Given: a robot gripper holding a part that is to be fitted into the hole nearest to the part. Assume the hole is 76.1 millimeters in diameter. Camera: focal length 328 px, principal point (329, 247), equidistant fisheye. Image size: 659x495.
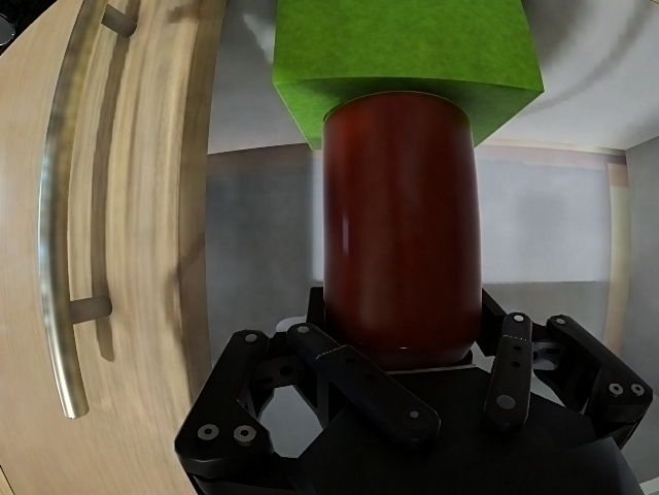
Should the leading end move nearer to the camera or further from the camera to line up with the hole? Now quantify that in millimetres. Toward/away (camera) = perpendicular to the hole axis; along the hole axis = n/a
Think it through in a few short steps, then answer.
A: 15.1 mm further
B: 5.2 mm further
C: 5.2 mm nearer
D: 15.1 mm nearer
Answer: Leading end at (396, 123), hole at (394, 123)
Gap along the axis ≈ 5.6 mm
Pushed straight in, it lands at (395, 112)
Its miss has a component of 10.3 px nearer to the camera
Scale that way ≈ 0.68 px/mm
Offset = 10.3 / 0.68 = 15.1 mm
Answer: A
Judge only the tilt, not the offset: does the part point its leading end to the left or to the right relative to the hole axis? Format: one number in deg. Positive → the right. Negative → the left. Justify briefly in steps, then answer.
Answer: Leading end at (396, 123)
50 mm back along its center line: (401, 224)
If it were straight, that would be at (399, 225)
The difference has a component of 2.5 px to the right
At about 2.15 px/mm, that's 2.5 / 2.15 = 1.2 mm
Its back end leans asin(1.2 / 50) = 1° that way, so its leading end points to the left
Answer: -1
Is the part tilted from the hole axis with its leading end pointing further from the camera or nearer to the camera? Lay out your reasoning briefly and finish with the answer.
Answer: If it were straight, the part would be seen about 70° from end-on
It's seen about 66° from end-on
Its back end leans 70 - 66 = 4° nearer to the camera, so its leading end points further from the camera
Answer: Further
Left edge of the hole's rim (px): (324, 126)
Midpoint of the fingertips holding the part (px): (394, 294)
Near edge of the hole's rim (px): (392, 93)
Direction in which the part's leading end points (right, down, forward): [-0.01, -1.00, 0.05]
